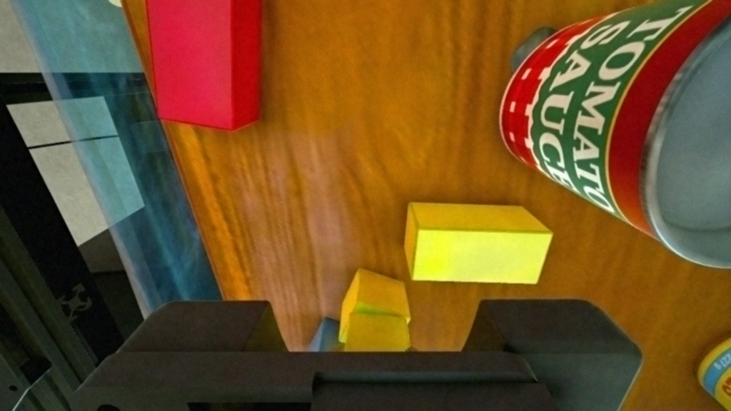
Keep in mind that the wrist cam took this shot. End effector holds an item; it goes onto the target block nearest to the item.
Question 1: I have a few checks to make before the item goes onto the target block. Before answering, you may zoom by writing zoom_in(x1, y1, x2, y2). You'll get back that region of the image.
zoom_in(310, 270, 440, 400)
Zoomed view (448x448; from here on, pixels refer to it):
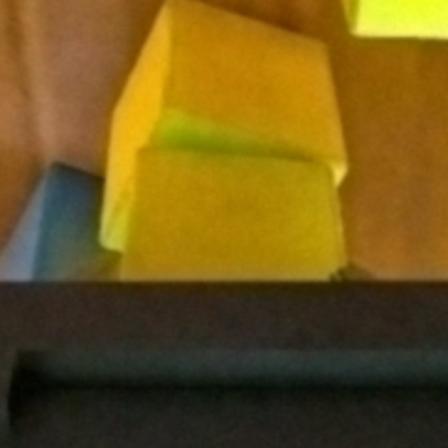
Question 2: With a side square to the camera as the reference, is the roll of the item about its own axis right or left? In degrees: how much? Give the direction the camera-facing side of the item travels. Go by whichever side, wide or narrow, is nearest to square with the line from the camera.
Right, 8°
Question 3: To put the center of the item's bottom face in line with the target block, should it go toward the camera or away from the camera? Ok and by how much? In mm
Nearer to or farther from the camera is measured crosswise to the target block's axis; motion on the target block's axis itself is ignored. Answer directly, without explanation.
Toward, 3 mm
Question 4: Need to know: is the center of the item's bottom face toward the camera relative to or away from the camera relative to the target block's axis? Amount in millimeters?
Away, 3 mm
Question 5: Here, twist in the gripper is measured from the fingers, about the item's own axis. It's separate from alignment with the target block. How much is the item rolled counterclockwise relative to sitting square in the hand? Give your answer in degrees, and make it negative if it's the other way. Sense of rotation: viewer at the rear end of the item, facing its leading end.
-8
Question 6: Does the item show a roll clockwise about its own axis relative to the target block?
No
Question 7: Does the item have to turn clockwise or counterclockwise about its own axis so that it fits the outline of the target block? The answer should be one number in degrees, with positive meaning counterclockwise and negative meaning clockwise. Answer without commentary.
-15
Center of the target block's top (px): (221, 208)
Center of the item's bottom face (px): (223, 227)
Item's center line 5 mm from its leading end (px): (223, 254)
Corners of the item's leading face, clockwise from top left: (136, 141), (335, 160), (302, 305), (118, 288)
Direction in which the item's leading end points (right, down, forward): [0.02, -0.42, 0.91]
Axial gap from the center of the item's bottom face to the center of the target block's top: 1 mm
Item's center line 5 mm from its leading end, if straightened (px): (223, 254)
